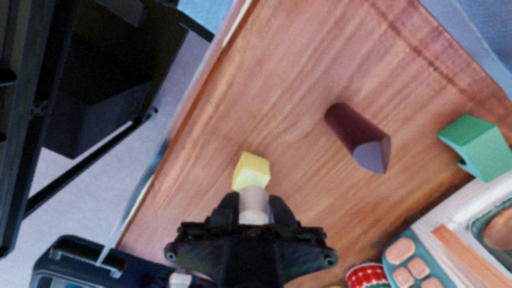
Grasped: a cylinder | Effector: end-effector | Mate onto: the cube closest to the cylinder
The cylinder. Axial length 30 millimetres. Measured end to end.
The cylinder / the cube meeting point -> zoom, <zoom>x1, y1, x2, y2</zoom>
<zoom>200, 140, 300, 240</zoom>
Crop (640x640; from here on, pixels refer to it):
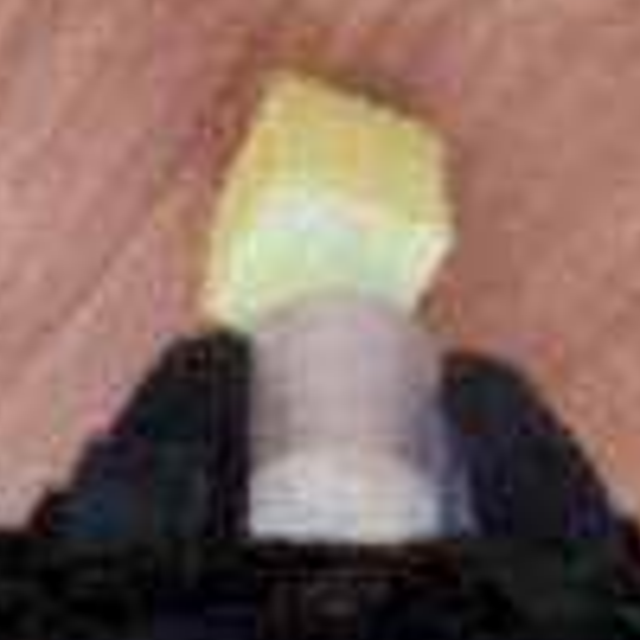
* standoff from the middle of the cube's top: 8.5 mm
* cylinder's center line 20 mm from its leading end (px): [336, 467]
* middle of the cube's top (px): [325, 276]
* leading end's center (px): [338, 363]
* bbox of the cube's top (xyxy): [197, 169, 457, 375]

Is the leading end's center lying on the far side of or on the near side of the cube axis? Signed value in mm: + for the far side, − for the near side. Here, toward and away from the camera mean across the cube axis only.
9.3

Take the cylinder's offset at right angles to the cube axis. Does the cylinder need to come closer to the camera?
Yes.
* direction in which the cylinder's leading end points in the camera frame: [0.00, -0.49, 0.87]
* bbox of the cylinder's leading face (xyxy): [241, 287, 435, 433]
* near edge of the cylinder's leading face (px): [339, 287]
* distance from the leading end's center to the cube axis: 9.6 mm
